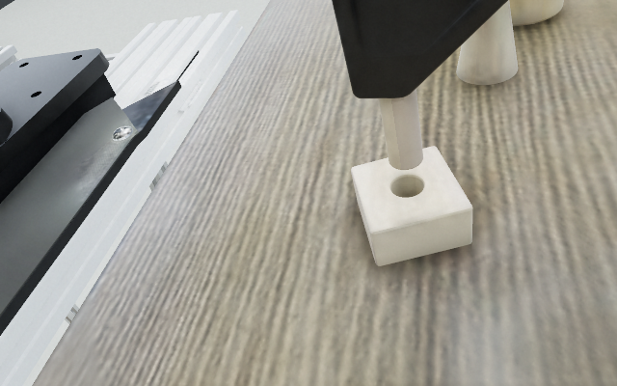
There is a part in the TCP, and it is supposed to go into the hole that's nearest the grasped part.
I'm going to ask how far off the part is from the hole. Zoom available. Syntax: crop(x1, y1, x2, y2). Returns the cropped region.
crop(290, 30, 520, 260)
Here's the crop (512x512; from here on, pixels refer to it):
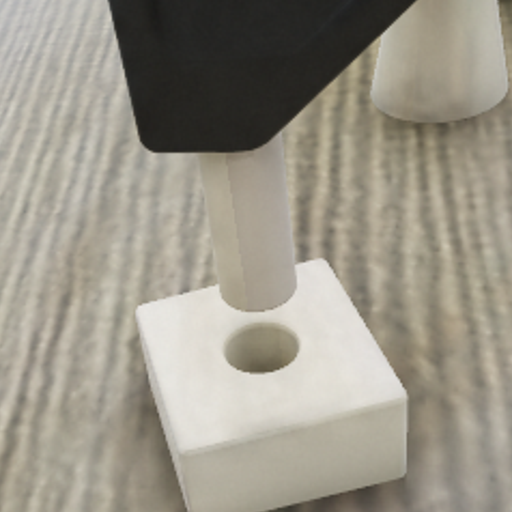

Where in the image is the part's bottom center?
(258, 290)

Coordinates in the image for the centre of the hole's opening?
(260, 345)

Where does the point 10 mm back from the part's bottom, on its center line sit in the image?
(249, 219)

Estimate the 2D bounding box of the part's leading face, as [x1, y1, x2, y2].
[220, 267, 297, 315]

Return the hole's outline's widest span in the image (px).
76

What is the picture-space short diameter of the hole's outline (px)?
49

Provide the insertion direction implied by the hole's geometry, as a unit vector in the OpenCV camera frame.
[0.22, 0.73, 0.65]

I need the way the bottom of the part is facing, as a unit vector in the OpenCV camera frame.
[0.23, 0.74, 0.63]

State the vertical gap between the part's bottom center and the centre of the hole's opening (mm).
16

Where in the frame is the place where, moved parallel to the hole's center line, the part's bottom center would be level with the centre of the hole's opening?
(269, 391)

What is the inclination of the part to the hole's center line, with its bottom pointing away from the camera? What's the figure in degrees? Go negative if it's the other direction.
-1

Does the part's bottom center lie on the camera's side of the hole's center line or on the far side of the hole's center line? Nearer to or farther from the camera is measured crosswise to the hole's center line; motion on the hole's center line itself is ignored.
camera's side
